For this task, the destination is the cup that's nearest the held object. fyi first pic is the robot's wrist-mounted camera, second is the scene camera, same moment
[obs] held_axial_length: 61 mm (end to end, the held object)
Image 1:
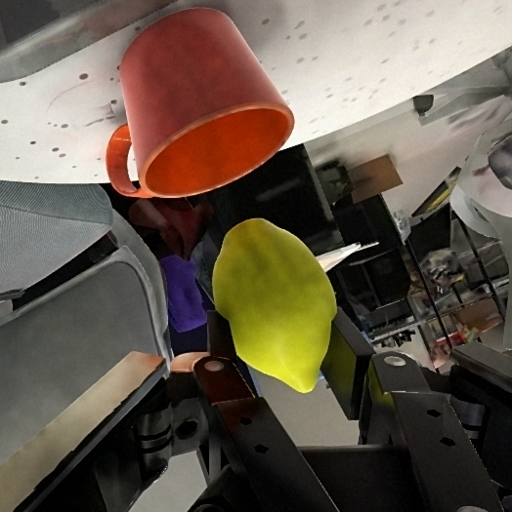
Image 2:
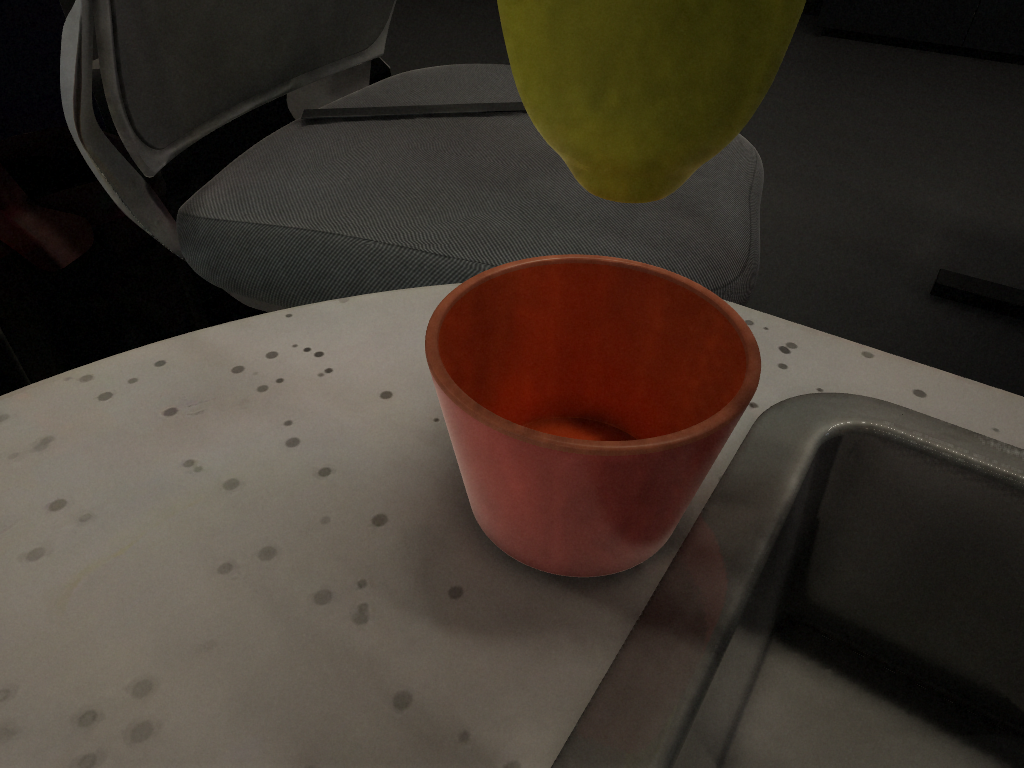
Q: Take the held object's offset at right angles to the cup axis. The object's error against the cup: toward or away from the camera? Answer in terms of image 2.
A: Toward
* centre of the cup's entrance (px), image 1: (217, 158)
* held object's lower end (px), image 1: (243, 222)
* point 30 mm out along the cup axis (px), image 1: (247, 235)
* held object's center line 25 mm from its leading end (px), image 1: (269, 291)
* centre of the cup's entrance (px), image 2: (590, 332)
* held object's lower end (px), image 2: (629, 195)
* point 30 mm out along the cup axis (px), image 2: (609, 164)
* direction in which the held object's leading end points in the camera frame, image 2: [0.03, 0.80, 0.59]
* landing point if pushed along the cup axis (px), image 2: (609, 340)
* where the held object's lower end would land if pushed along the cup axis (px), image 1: (216, 153)
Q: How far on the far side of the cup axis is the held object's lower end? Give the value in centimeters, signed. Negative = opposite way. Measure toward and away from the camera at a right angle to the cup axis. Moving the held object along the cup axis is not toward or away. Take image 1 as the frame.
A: -0.39
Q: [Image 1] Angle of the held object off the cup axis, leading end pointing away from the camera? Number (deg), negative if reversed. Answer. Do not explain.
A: -4
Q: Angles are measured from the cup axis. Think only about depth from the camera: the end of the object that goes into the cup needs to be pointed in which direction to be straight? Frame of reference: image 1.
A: Away from the camera
